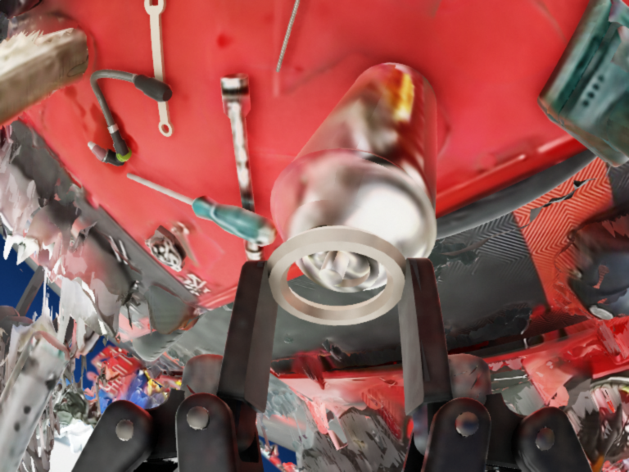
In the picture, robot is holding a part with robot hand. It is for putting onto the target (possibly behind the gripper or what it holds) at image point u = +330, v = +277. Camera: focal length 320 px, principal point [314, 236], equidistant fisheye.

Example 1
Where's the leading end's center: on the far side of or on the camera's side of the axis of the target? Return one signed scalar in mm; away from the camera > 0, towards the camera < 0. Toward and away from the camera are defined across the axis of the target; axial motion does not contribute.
-10.3
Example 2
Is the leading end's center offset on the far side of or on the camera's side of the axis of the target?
Camera's side
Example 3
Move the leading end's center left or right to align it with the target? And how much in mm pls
1.6 mm left
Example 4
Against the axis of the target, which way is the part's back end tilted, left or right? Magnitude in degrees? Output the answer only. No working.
15° right
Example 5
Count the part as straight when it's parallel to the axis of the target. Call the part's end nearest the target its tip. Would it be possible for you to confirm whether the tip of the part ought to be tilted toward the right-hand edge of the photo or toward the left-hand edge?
It ought to be tilted toward the right-hand edge.
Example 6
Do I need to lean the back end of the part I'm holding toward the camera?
No.
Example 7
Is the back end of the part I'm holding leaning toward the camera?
Yes.
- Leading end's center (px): [337, 275]
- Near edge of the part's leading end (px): [354, 224]
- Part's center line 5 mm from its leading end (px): [336, 288]
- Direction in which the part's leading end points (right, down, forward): [0.06, -0.68, 0.73]
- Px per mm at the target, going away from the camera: 1.8
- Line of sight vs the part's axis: 50°
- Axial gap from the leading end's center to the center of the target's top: 6.4 mm
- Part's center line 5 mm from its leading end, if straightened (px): [332, 288]
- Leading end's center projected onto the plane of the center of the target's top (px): [342, 259]
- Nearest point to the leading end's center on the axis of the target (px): [324, 291]
